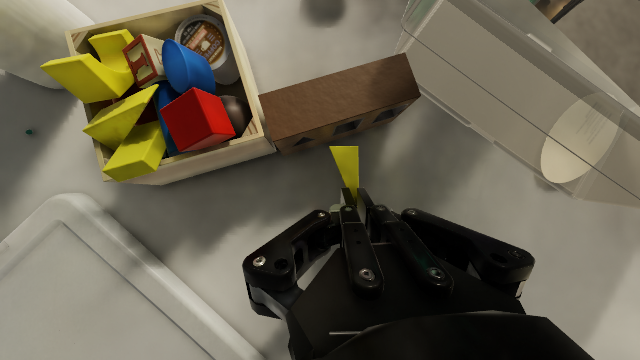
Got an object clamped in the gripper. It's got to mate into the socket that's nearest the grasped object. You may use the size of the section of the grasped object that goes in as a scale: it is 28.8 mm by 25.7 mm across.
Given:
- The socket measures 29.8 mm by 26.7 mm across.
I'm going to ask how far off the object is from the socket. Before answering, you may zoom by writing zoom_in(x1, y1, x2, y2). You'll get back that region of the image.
zoom_in(280, 100, 380, 200)
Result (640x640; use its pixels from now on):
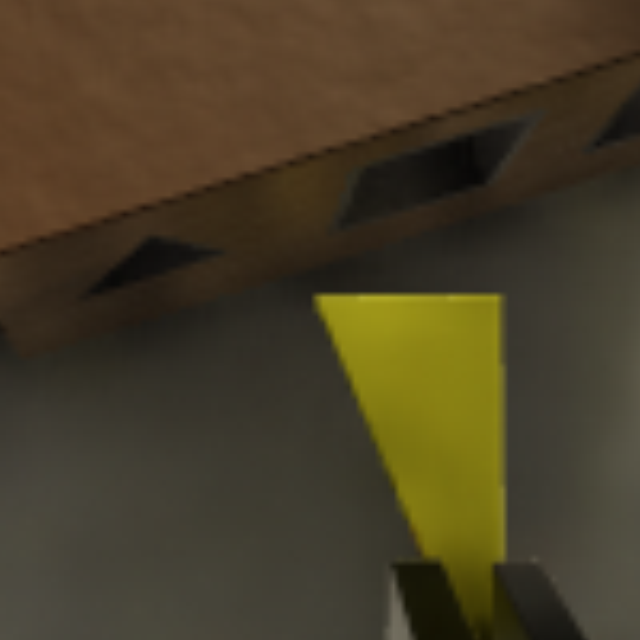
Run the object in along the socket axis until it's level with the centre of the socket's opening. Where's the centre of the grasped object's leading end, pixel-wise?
(364, 180)
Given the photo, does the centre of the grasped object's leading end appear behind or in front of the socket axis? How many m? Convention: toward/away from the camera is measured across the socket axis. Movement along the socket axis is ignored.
Can't tell exactly from this view: probably between 0.0220 m in front and 0.0060 m in front. I'd look again from closer, or from another side.
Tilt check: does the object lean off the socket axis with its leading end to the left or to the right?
right
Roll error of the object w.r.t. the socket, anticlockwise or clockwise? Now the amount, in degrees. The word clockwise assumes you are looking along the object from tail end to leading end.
anticlockwise, 12°
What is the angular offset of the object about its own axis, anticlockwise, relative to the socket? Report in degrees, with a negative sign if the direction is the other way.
12
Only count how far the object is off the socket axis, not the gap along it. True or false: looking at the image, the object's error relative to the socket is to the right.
False
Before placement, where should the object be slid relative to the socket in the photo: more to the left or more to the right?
It should be slid more to the right.
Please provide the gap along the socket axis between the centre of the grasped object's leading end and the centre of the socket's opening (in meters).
0.0207 m
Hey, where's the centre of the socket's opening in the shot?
(429, 176)
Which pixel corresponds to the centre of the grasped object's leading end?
(409, 311)
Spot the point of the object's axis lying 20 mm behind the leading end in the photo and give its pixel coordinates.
(408, 446)
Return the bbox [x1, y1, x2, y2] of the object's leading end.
[314, 292, 501, 326]
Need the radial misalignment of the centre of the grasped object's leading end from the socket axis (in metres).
0.0149 m
